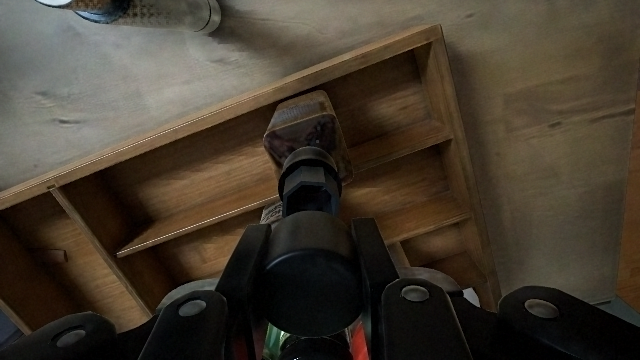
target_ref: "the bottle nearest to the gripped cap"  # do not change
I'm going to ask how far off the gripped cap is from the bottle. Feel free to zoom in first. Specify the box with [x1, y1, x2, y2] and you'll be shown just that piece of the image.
[230, 120, 410, 300]
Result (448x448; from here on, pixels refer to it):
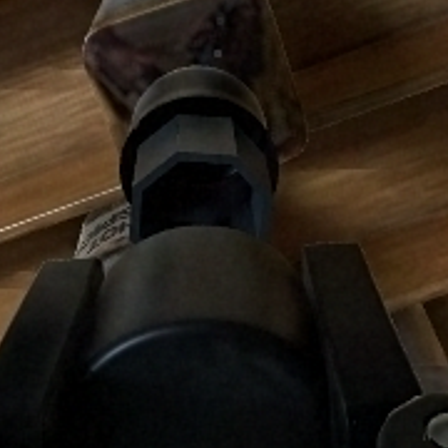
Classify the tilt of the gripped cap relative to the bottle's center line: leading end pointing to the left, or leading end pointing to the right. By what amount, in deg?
right, 1 deg
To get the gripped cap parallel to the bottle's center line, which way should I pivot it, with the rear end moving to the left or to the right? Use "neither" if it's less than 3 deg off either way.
neither
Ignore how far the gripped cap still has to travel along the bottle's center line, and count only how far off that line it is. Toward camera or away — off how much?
1.6 mm away from the camera.
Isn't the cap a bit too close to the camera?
No
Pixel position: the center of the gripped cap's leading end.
(203,322)
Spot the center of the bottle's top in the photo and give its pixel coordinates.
(201,218)
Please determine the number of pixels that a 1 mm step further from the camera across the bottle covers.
6.2
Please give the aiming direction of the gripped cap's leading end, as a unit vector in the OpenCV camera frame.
[-0.02, -0.37, 0.93]
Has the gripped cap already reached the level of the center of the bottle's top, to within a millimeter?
no
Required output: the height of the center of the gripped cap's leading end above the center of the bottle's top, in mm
24.4 mm
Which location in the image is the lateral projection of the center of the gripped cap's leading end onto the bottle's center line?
(203,311)
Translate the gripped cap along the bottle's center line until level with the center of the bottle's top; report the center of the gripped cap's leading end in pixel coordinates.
(200,228)
